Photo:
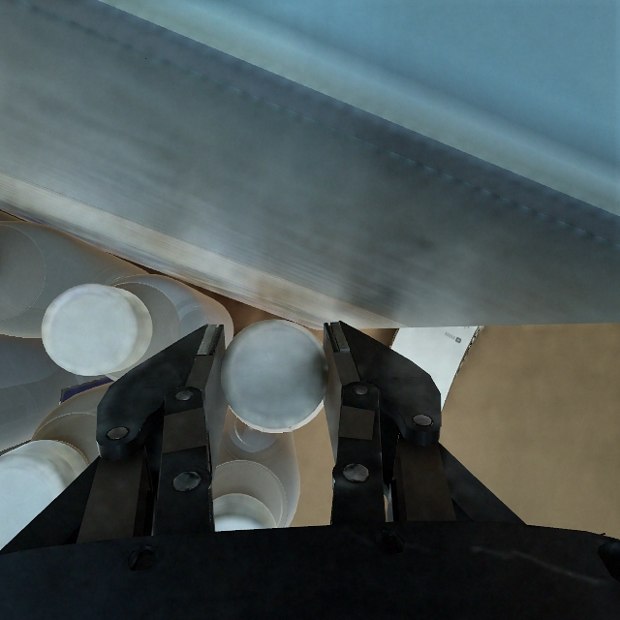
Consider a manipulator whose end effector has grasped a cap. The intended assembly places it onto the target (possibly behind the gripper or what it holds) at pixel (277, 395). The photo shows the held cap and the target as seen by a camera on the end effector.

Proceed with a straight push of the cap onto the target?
Not yet. Swing the cap's rear end 13.1 deg toward the bottom of the picture, pivoting on its leading end. Shift the cap 7.2 mm toward the bottom of the picture. Then slide it straight on.
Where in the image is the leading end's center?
[275, 378]
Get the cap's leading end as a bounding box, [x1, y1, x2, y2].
[225, 330, 324, 429]
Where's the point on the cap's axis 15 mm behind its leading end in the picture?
[274, 372]
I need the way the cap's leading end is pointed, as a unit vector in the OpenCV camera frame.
[-0.08, 0.28, 0.96]
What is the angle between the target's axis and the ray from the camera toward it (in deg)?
8.9 deg
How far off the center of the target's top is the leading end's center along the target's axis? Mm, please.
Unclear when looking along the axis: about 2 to 18 mm. A side view would settle it.
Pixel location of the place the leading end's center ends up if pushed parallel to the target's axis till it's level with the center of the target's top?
[275, 374]
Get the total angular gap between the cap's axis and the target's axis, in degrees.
13.1 deg
